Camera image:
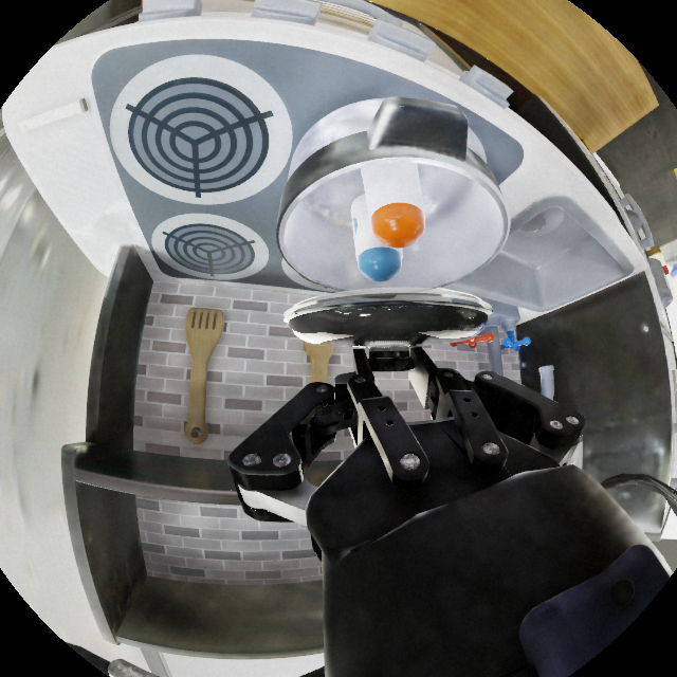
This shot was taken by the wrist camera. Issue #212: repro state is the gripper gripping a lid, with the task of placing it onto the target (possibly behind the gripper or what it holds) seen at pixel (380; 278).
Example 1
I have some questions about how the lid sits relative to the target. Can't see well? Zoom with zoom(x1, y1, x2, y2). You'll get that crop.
zoom(260, 200, 570, 510)
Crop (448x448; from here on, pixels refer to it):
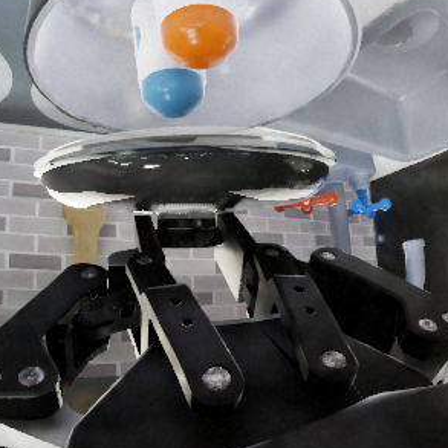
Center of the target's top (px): [174, 113]
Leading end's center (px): [184, 161]
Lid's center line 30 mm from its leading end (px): [186, 234]
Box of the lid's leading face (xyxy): [44, 126, 323, 178]
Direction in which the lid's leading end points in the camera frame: [-0.01, -1.00, 0.08]
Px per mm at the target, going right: 2.3
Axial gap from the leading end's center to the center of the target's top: 21.4 mm
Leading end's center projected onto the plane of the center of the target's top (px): [181, 114]
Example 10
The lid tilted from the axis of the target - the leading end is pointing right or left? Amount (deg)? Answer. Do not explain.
Right, 1°
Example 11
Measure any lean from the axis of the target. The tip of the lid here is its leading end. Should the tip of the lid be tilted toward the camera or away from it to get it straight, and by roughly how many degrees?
Away from the camera, 11°
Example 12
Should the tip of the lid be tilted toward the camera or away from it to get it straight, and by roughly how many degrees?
Away from the camera, 11°
